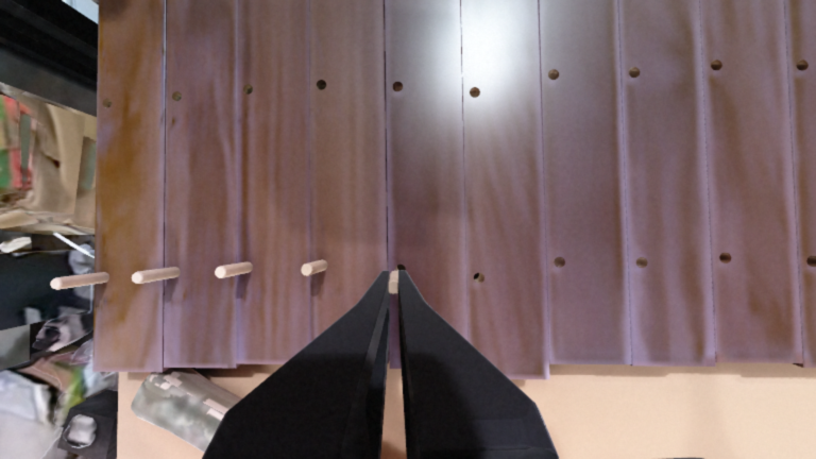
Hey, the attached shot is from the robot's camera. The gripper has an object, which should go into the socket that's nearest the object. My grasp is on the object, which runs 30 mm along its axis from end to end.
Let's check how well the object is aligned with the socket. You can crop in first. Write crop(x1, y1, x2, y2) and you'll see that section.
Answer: crop(320, 220, 430, 330)
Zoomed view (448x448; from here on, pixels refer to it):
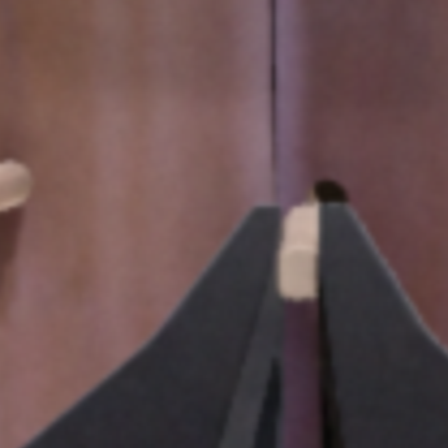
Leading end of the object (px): (305, 226)
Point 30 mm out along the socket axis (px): (303, 240)
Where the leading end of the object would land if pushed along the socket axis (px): (307, 223)
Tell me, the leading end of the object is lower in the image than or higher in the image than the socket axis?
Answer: Lower
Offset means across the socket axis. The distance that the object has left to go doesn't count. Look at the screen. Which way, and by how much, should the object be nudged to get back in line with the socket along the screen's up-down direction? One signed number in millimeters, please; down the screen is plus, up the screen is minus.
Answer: -2.8 mm
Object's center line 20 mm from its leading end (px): (301, 255)
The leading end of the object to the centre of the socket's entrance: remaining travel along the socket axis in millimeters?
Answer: Hard to tell from nearly end-on: roughly 0 to 14 mm. A side view would settle it.
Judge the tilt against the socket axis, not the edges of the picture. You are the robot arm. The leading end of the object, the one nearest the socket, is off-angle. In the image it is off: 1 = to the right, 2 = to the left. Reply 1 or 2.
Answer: 2
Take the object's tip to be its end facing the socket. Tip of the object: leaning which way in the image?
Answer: Left
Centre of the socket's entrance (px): (326, 201)
